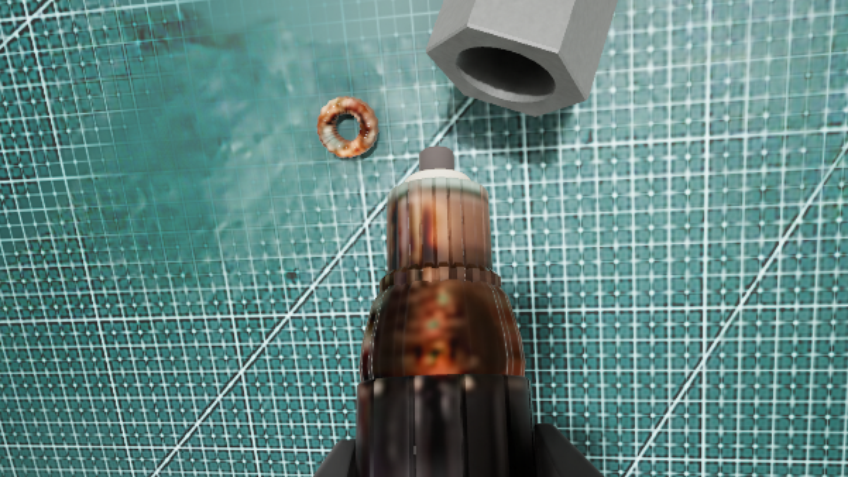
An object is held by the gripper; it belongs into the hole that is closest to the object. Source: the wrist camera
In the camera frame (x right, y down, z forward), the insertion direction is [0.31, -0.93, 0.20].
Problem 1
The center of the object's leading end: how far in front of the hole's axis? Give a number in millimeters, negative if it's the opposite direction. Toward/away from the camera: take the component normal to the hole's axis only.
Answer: -0.9
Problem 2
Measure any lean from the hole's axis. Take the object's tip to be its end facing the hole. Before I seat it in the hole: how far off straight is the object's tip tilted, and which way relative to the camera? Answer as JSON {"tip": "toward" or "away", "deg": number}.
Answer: {"tip": "away", "deg": 8}
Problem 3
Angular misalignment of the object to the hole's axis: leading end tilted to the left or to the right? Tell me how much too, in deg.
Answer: 19° left
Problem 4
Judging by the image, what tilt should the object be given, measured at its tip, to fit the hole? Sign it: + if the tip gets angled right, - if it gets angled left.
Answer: 19°
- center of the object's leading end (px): (436, 152)
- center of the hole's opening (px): (505, 76)
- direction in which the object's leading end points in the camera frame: [-0.03, -0.95, 0.31]
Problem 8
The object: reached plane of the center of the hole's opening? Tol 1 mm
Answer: no
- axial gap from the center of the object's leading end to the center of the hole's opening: 19.2 mm
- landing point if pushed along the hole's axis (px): (466, 65)
